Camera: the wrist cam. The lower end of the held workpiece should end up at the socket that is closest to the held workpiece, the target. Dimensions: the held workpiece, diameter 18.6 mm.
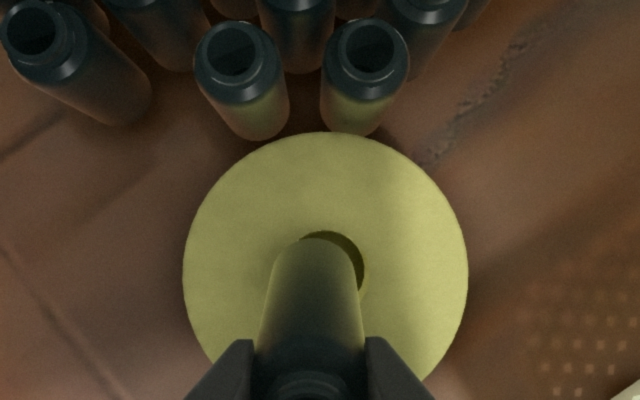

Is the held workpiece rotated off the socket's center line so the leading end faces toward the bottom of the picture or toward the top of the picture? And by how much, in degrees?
15.4 degrees up

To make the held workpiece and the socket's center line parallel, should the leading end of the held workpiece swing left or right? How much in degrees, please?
0.6 degrees left

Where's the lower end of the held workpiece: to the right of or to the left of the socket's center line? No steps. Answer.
Left

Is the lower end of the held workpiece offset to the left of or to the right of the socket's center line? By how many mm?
3.0 mm left
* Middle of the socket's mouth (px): (325, 274)
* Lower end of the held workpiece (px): (313, 277)
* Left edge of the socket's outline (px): (281, 274)
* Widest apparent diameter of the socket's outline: 89 px
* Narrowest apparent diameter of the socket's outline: 88 px
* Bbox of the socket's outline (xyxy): [281, 230, 369, 318]
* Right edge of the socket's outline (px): (369, 274)
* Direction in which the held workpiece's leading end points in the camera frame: [0.00, -0.22, 0.98]
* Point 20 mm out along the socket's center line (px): (327, 279)
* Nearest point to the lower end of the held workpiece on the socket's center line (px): (326, 276)
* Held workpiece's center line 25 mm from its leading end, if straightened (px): (313, 285)
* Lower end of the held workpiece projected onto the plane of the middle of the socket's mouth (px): (313, 274)
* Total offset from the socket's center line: 3.0 mm
